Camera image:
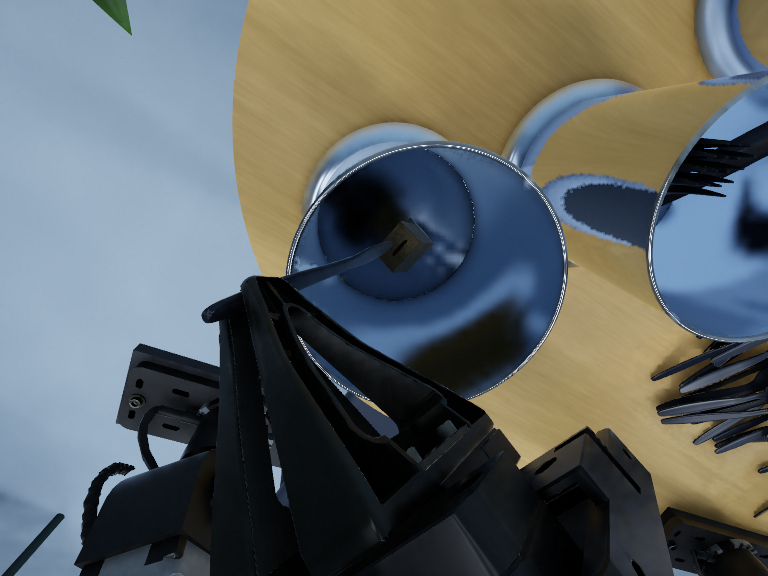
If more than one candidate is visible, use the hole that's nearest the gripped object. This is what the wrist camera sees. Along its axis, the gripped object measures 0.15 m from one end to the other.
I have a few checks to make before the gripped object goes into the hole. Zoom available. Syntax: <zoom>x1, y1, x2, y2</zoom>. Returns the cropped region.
<zoom>330, 200, 440, 310</zoom>
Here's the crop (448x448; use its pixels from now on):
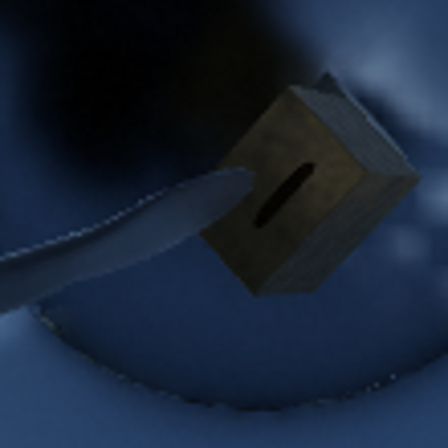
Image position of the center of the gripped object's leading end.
(241, 193)
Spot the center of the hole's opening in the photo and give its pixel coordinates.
(283, 194)
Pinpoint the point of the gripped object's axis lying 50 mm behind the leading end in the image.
(112, 239)
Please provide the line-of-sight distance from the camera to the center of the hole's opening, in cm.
25.9 cm
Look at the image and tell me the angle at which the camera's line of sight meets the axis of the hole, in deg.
24.6 degrees
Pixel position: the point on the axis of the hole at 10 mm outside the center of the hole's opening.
(256, 192)
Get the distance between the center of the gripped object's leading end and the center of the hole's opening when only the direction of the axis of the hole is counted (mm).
18.8 mm
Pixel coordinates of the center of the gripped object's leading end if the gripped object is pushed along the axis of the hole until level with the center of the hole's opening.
(292, 197)
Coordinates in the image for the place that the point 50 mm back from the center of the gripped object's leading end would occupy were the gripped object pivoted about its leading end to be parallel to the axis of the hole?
(63, 180)
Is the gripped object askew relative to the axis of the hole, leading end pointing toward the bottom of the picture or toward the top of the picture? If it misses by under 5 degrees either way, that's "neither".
Up
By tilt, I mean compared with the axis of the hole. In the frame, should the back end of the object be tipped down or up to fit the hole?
up
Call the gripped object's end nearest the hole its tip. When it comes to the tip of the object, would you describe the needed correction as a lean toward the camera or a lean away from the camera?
Toward
